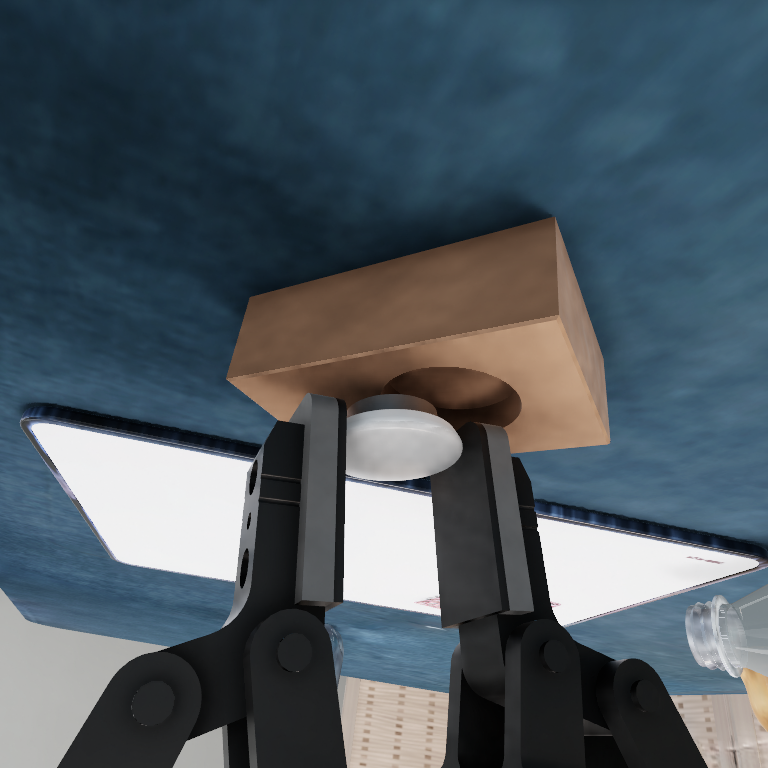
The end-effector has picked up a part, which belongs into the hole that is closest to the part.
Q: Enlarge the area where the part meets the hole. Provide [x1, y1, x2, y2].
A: [150, 160, 580, 590]
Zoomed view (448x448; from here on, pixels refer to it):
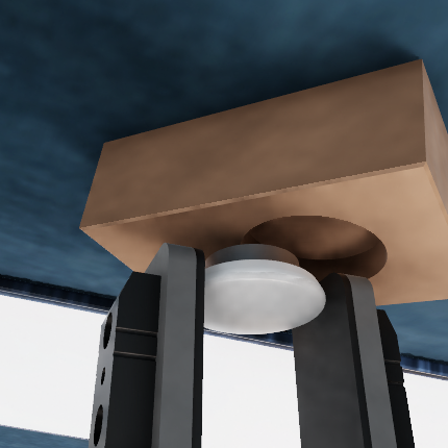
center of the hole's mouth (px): (312, 255)
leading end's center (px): (251, 266)
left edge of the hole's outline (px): (240, 248)
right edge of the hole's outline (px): (386, 262)
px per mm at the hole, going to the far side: 2.4
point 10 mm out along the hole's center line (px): (309, 299)
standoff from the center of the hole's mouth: 4.1 mm
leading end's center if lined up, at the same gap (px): (311, 272)
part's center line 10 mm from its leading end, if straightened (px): (245, 312)
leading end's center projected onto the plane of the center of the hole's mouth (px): (253, 249)

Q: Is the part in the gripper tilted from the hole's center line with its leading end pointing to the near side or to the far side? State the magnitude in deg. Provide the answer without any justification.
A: near side, 1°

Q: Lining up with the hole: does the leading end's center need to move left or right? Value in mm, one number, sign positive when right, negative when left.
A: 12.1

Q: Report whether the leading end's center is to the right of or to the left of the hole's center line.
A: left

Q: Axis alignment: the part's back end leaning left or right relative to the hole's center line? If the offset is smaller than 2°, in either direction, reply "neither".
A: right

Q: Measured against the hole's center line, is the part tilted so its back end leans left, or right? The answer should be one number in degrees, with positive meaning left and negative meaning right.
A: -8
